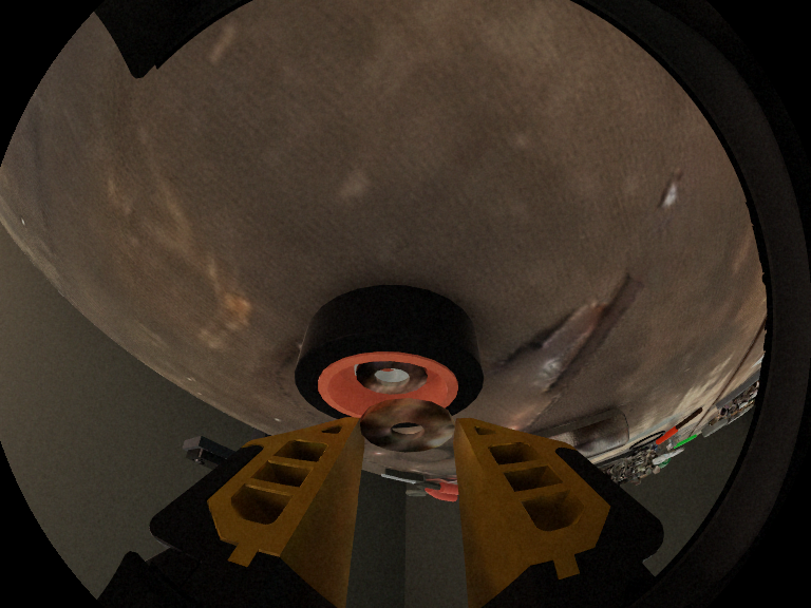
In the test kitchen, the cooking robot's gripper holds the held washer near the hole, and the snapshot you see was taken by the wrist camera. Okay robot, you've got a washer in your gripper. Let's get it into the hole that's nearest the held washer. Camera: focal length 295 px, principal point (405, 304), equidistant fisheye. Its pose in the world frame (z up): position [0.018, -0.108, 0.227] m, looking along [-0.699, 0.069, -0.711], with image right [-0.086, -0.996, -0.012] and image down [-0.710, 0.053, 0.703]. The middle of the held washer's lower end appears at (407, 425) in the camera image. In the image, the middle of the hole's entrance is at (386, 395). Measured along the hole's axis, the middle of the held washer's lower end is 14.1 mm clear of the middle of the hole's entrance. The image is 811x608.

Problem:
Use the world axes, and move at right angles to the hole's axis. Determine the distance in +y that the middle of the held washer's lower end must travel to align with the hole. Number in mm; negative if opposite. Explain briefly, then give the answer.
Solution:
Move right ≈ -7.2 mm, along [-0.12, -0.99, 0.00]
Move away from the camera ≈ 6.0 mm, along [-0.99, 0.12, 0.00]
y: -7.2 × -0.99 + 6.0 × 0.12 = 7.8 mm
Answer: +7.8
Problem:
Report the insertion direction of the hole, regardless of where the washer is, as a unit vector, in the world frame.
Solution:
[0.00, 0.00, -1.00]
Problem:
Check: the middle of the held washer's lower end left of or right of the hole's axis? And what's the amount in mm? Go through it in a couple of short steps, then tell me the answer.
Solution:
Leading end at (407, 425), hole at (386, 395)
Gap along the axis ≈ 14.1 mm
Pushed straight in, it lands at (407, 388)
Its miss has a component of 20.5 px right
Scale that way ≈ 2.83 px/mm
Offset = 20.5 / 2.83 = 7.2 mm
Answer: right, 7.2 mm
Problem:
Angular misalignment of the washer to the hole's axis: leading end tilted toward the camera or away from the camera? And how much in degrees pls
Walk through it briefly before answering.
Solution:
Leading end at (407, 425)
10 mm back along its center line: (406, 452)
If it were straight, that would be at (406, 454)
The difference has a component of 1.7 px toward the camera
At about 0.9 px/mm, that's 1.7 / 0.9 = 1.9 mm
Its back end leans asin(1.9 / 10) = 11° that way, so its leading end points away from the camera
Answer: away, 11°
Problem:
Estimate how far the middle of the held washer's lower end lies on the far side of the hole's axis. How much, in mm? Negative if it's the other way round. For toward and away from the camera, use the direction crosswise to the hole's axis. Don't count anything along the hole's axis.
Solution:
-6.0
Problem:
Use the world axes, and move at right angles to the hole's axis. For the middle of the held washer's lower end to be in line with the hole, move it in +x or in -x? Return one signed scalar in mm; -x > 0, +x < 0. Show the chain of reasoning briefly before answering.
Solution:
Move right ≈ -7.2 mm, along [-0.12, -0.99, 0.00]
Move away from the camera ≈ 6.0 mm, along [-0.99, 0.12, 0.00]
x: -7.2 × -0.12 + 6.0 × -0.99 = -5.1 mm
Answer: +5.1
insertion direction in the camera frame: [0.01, -0.70, 0.71]
